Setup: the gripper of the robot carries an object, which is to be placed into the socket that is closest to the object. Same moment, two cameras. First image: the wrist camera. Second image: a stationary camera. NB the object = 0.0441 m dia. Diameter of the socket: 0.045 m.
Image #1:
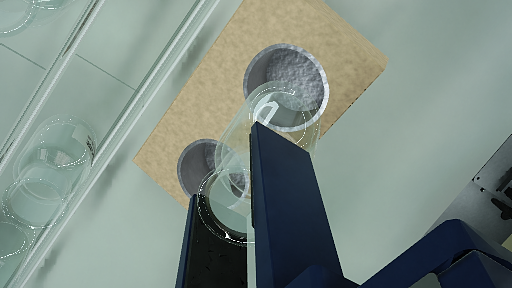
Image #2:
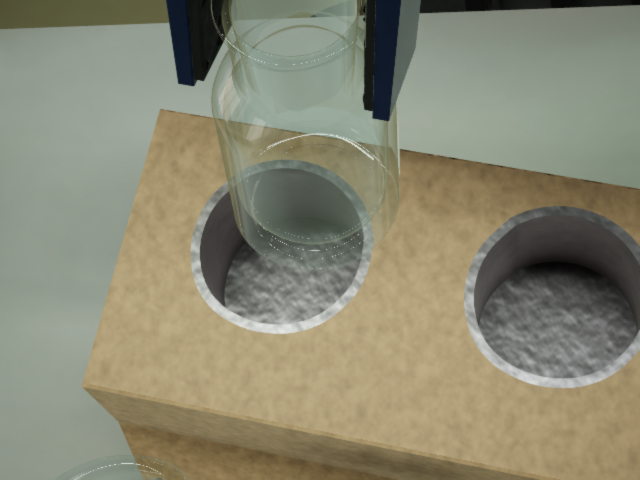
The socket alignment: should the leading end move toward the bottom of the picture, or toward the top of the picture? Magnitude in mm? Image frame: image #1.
up, 13.4 mm
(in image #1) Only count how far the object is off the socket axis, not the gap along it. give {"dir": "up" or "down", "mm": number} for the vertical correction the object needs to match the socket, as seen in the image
{"dir": "up", "mm": 13.4}
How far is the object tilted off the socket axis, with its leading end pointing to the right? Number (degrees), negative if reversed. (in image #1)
-6
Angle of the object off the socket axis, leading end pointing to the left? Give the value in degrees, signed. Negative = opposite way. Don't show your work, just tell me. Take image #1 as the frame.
6
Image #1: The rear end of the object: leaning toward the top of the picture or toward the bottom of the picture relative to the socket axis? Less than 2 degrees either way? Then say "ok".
down
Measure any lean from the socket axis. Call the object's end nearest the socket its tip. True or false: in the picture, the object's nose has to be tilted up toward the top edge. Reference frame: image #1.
False
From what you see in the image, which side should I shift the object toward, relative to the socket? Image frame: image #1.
The left
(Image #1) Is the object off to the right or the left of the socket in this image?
The right
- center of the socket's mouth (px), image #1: [284, 88]
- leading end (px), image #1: [281, 118]
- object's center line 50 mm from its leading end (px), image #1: [262, 160]
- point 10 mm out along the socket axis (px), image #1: [279, 92]
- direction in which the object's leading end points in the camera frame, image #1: [0.22, -0.43, 0.88]
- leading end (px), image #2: [315, 200]
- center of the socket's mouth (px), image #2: [280, 245]
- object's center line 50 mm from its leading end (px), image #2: [303, 97]
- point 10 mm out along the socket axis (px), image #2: [275, 233]
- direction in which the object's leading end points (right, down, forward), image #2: [0.06, 0.46, 0.88]
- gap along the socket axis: 13.6 mm
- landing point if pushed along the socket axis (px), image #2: [321, 218]
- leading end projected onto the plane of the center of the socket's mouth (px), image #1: [287, 112]
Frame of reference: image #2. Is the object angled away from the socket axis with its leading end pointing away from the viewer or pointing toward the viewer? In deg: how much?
toward, 6 degrees
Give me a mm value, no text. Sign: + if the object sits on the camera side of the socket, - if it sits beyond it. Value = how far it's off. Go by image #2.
-3.2
